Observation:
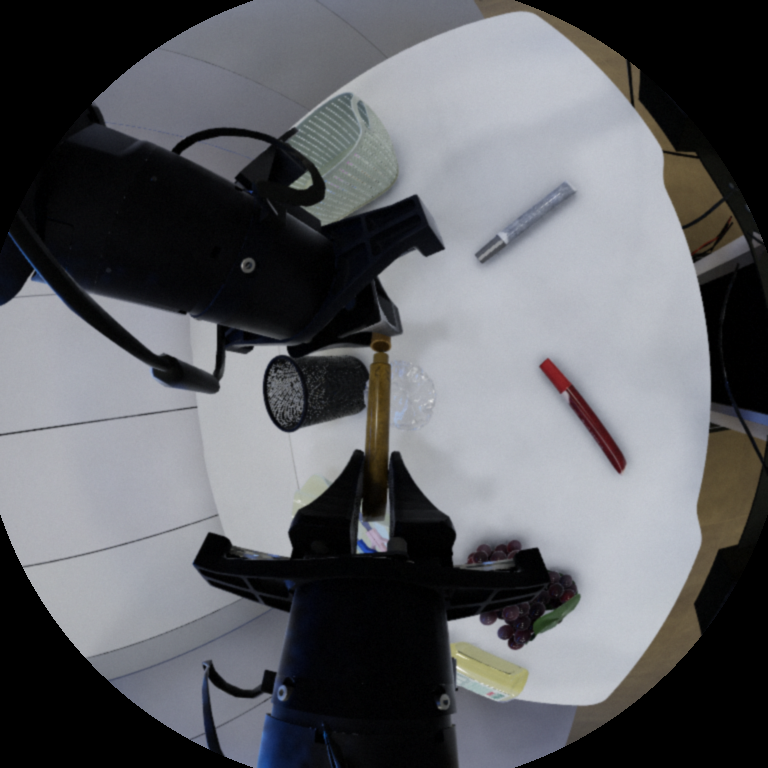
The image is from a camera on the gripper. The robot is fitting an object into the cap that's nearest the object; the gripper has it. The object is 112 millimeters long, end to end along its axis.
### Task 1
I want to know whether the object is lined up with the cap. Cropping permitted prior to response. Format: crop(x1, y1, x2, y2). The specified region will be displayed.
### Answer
crop(330, 310, 430, 410)
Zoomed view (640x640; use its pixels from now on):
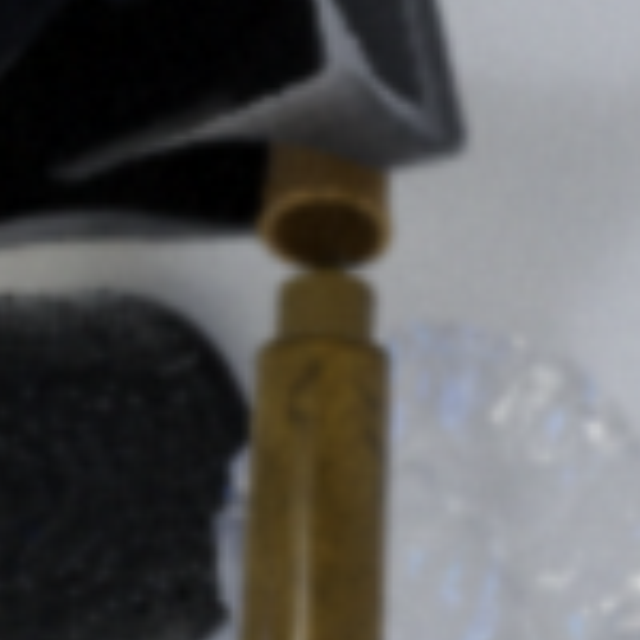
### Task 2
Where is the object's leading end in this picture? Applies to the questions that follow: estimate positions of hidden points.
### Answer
[329, 250]
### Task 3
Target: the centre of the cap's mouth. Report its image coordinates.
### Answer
[325, 234]
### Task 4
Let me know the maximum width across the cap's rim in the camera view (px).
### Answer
108
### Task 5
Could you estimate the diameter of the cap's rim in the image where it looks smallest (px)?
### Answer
65
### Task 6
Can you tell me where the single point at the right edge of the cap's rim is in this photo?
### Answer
[380, 236]
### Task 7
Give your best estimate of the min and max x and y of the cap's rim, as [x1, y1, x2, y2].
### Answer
[272, 200, 379, 266]
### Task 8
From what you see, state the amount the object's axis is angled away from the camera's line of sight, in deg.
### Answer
60
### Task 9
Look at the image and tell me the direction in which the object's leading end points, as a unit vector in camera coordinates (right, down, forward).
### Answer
[0.04, -0.92, 0.38]
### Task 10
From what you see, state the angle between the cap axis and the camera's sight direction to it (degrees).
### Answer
53
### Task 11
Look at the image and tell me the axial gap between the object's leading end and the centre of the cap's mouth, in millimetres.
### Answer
2.5
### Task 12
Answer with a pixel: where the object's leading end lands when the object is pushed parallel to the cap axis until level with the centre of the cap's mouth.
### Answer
[330, 232]
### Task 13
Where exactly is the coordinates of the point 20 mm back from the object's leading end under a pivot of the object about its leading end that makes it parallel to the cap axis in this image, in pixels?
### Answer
[322, 409]
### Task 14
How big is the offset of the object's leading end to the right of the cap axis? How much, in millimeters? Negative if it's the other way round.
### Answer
0.5
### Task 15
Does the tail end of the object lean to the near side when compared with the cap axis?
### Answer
no
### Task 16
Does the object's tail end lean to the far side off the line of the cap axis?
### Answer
yes
